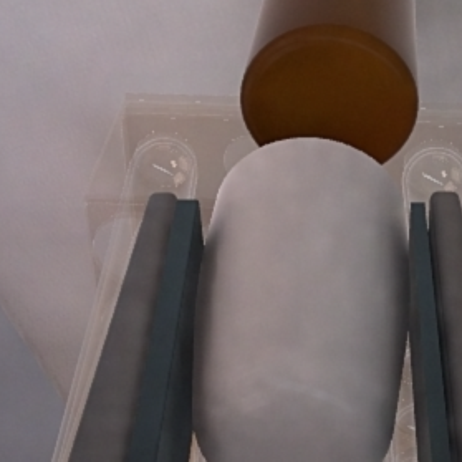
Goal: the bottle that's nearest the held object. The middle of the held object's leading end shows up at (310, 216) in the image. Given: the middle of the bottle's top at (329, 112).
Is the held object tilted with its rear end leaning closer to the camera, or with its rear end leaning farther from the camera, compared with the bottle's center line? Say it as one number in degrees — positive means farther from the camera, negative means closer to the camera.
-1
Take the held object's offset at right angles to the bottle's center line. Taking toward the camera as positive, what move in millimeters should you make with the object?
3 mm
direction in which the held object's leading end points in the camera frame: [0.05, -0.42, 0.90]
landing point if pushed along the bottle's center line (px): (318, 125)
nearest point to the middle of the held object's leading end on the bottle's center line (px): (322, 202)
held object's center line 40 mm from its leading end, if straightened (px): (291, 430)
